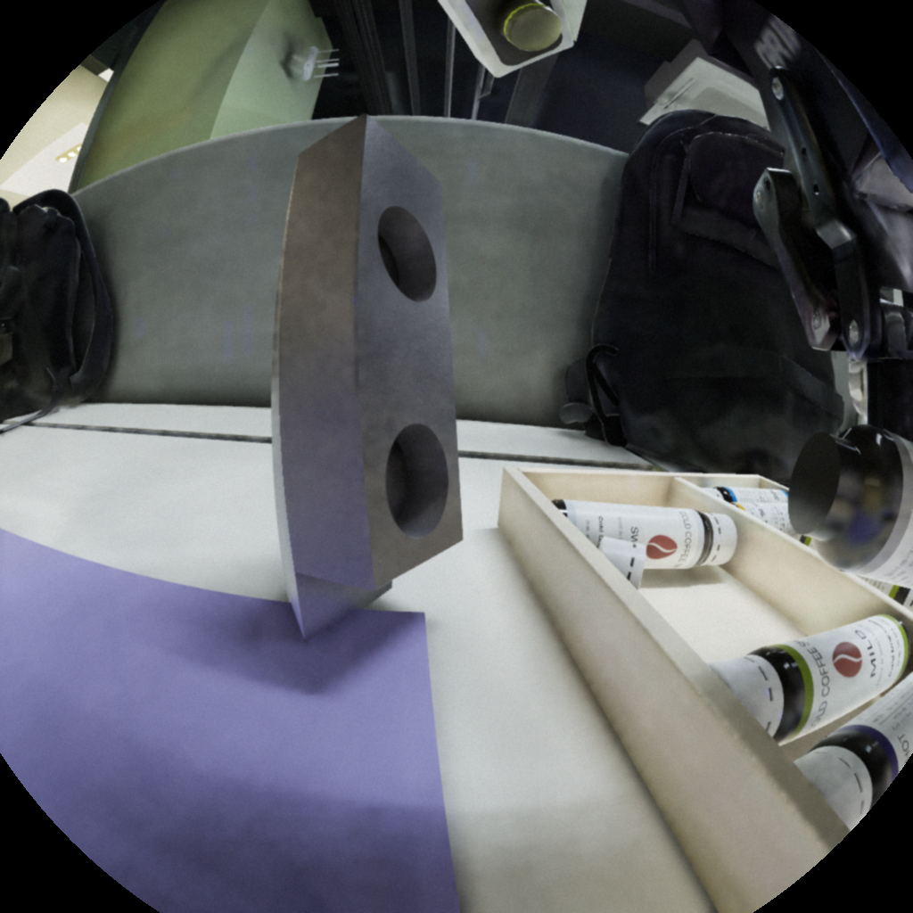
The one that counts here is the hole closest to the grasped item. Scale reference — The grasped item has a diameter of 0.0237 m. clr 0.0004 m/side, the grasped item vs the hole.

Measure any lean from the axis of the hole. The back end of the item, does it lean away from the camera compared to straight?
Yes
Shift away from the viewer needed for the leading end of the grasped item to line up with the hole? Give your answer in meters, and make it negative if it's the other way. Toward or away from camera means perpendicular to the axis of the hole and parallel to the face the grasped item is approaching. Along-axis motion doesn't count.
0.0084
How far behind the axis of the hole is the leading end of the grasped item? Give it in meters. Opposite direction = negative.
-0.0084
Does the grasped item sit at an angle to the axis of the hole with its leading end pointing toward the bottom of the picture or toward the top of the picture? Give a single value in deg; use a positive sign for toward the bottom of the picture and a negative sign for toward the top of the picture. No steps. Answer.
-16
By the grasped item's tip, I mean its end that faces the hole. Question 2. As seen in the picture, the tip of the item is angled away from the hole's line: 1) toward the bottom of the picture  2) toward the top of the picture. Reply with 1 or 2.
2
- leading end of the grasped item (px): (811, 482)
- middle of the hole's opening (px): (420, 480)
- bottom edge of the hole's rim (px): (421, 538)
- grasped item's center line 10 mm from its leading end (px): (854, 497)
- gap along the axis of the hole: 0.0734 m
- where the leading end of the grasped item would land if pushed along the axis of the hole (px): (397, 491)
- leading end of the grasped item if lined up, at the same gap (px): (792, 470)
